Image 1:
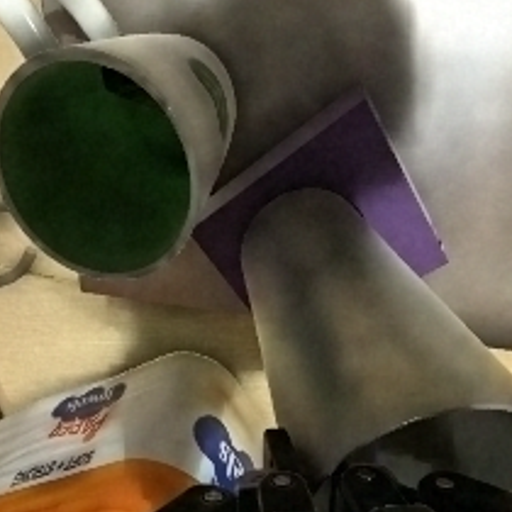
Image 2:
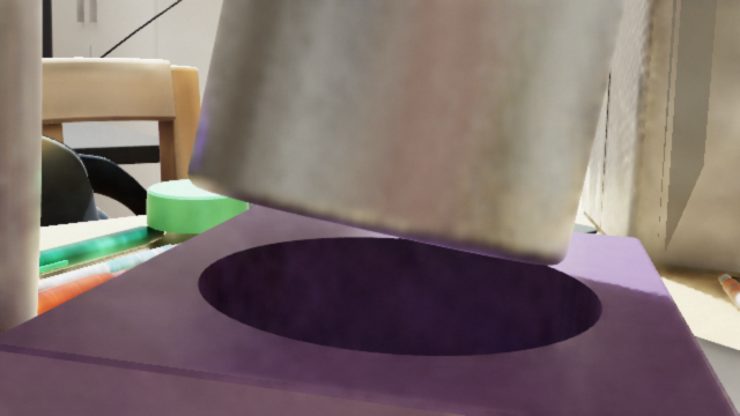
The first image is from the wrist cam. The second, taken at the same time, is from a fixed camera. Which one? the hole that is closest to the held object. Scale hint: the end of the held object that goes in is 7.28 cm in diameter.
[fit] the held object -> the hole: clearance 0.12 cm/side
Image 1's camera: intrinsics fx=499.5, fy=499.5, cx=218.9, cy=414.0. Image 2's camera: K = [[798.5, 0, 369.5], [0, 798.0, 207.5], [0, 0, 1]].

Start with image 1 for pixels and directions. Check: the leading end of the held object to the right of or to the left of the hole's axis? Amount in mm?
left, 2.8 mm
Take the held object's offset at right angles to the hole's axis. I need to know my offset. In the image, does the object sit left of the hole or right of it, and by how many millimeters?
Left of it, 2.8 mm
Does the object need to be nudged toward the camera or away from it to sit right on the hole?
Away from it
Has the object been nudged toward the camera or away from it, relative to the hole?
Toward it
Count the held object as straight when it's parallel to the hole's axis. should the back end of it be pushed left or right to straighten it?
left
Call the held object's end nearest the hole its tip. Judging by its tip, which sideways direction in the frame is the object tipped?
Left
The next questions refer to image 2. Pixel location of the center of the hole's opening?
(398, 282)
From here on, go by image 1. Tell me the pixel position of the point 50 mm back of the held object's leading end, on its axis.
(321, 290)
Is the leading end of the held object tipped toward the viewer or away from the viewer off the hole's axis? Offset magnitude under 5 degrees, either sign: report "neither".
neither
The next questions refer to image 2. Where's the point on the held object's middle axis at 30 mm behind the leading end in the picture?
(408, 72)
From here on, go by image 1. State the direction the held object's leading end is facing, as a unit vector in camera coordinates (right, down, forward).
[-0.08, -0.64, 0.76]
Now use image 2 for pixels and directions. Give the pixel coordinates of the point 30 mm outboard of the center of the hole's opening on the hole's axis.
(408, 125)
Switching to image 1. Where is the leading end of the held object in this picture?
(301, 251)
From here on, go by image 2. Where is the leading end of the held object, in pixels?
(374, 225)
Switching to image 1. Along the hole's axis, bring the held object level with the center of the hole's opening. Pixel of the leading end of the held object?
(302, 244)
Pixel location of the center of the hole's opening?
(306, 252)
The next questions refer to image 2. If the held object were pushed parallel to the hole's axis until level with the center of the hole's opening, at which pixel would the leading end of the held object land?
(371, 278)
